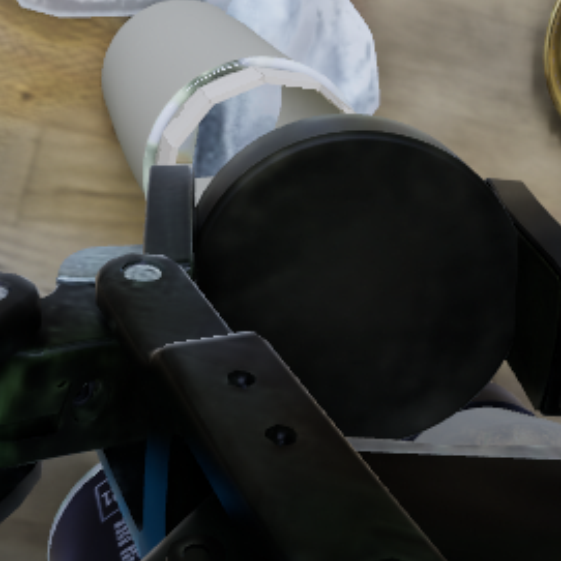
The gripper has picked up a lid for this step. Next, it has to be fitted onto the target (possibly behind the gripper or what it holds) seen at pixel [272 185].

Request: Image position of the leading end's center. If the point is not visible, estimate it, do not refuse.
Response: [340, 264]
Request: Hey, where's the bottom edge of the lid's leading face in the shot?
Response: [333, 408]
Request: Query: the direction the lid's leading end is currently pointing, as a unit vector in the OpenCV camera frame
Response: [0.01, -0.21, 0.98]
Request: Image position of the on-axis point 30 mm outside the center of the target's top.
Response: [323, 241]
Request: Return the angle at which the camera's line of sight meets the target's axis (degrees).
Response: 25 deg
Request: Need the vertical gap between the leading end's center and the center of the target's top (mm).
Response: 39.3 mm
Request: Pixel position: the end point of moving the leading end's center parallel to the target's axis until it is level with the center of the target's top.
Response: [269, 187]
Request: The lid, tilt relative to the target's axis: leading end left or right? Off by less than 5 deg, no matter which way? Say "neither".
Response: Right
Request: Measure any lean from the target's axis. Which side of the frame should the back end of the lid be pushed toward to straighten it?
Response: Right
